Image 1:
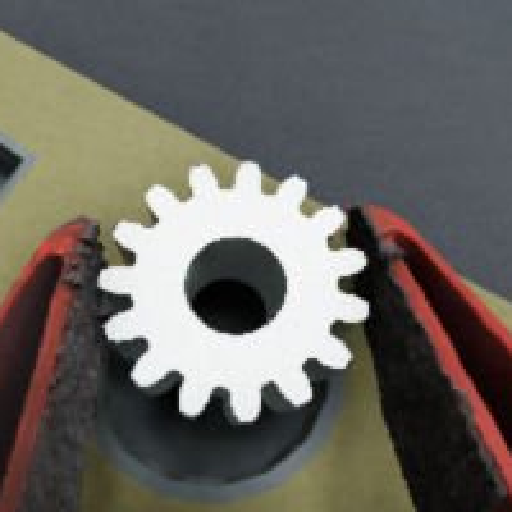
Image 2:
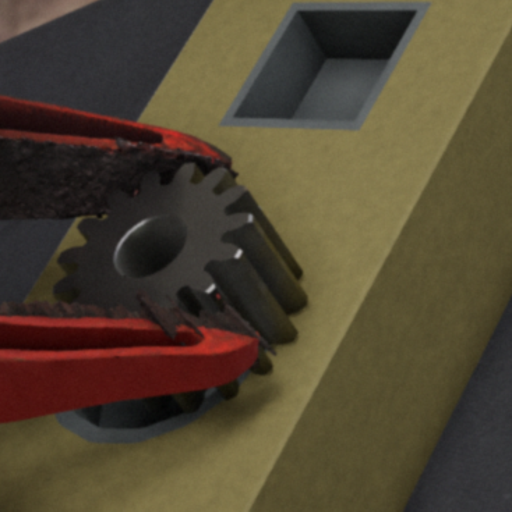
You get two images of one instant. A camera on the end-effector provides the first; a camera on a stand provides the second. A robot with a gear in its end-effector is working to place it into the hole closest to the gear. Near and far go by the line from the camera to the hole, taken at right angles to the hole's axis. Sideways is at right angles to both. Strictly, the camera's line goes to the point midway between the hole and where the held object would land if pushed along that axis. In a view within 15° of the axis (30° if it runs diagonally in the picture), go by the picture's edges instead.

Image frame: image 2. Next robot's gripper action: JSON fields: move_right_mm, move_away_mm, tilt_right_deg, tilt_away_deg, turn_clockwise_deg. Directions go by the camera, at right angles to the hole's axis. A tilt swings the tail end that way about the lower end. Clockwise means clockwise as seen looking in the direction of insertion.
{"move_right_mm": -8.5, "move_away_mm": 7.0, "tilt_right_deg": 0, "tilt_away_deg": 1, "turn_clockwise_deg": 0}
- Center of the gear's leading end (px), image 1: [227, 315]
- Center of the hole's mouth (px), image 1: [211, 370]
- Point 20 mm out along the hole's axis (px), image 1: [210, 358]
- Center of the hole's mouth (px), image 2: [163, 338]
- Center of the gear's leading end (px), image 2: [210, 328]
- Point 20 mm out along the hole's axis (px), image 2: [115, 272]
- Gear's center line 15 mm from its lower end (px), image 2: [175, 280]
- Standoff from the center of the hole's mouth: 0.8 mm
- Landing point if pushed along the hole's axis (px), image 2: [212, 331]
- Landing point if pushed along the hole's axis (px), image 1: [227, 316]

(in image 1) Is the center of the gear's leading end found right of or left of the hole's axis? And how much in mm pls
Right, 3.4 mm

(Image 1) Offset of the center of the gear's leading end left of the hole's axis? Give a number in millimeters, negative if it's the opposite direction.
-3.4
